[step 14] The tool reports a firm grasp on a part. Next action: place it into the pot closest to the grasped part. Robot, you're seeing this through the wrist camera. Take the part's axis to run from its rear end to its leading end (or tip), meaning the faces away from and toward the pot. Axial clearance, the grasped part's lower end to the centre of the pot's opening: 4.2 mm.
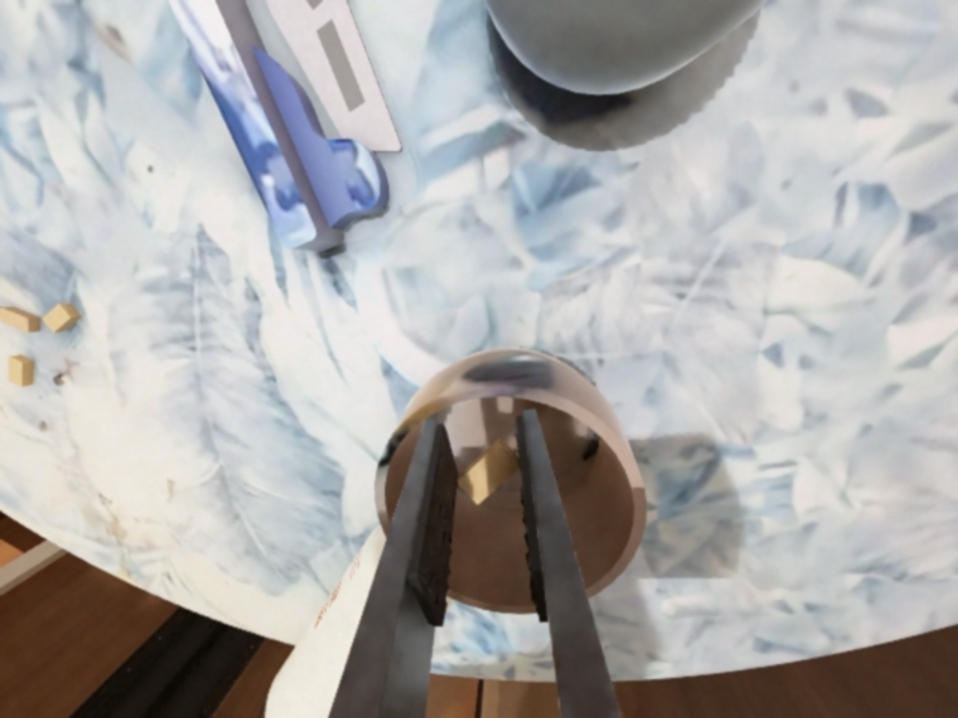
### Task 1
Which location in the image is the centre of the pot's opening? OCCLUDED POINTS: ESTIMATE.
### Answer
(503, 511)

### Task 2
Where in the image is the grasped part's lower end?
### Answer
(489, 467)

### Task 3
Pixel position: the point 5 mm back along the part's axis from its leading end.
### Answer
(488, 473)

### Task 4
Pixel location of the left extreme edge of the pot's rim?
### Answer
(384, 493)

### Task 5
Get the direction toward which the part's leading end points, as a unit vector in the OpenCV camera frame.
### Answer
[0.10, -0.08, 0.99]

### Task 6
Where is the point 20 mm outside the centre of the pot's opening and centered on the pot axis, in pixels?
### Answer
(500, 558)

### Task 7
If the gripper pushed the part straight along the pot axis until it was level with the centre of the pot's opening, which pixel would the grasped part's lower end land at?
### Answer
(490, 460)

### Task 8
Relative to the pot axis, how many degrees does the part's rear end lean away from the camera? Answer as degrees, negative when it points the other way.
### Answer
-11

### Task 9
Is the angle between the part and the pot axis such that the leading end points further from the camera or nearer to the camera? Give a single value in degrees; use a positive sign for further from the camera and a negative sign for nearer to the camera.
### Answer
11

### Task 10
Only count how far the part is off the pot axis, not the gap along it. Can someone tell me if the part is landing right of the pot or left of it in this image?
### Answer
It's landing left of it.

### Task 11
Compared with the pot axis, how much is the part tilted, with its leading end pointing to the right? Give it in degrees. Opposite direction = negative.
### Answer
-1

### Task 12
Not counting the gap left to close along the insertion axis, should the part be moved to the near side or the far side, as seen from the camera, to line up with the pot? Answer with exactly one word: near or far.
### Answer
far

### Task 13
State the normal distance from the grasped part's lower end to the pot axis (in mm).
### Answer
21.7 mm
